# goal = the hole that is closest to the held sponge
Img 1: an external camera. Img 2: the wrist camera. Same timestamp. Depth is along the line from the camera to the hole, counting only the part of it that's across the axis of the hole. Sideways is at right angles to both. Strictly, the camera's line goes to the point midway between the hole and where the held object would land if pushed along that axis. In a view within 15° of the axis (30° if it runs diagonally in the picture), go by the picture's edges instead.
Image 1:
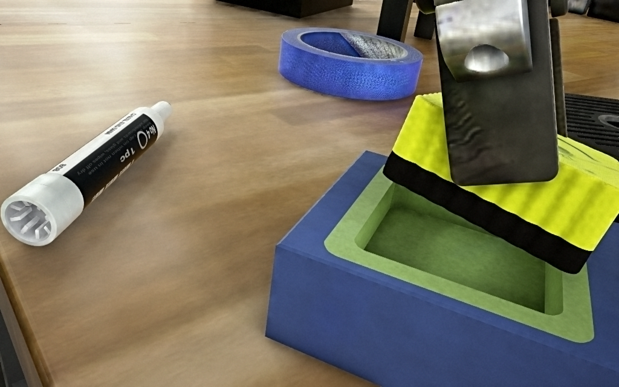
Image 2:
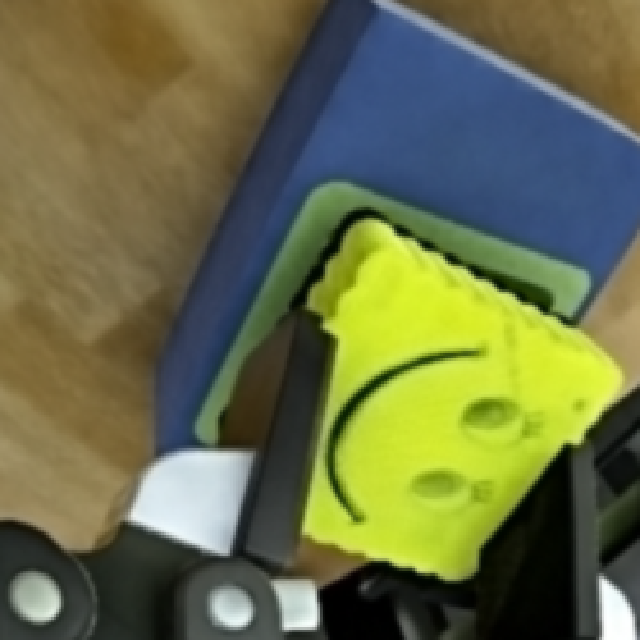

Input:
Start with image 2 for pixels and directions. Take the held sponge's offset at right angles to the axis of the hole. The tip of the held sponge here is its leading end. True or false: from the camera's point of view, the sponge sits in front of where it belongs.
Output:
True

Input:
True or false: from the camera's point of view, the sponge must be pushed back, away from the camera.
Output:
True

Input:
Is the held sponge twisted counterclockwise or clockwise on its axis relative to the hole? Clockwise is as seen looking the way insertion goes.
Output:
clockwise

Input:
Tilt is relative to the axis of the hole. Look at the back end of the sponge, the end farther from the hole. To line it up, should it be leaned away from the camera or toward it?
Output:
Away

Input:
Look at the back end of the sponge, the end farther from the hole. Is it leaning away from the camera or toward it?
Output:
Toward it
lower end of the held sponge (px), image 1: (487, 200)
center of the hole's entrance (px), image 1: (465, 231)
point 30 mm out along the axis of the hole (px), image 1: (498, 132)
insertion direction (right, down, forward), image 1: [-0.13, 0.87, 0.48]
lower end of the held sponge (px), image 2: (399, 380)
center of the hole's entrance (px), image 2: (396, 364)
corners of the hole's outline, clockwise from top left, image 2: (337, 217), (562, 292), (439, 465), (226, 427)
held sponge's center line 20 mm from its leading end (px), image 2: (426, 441)
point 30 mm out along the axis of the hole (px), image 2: (445, 477)
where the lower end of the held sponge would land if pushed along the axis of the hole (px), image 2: (386, 348)
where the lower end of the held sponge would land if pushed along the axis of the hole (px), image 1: (477, 228)

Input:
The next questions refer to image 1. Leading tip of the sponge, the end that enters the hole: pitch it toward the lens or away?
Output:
Away

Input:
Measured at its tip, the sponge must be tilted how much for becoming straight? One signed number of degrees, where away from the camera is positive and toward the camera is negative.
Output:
+9°

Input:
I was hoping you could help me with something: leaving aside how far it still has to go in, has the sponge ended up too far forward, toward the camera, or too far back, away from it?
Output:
back

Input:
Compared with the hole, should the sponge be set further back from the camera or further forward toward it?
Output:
Further forward
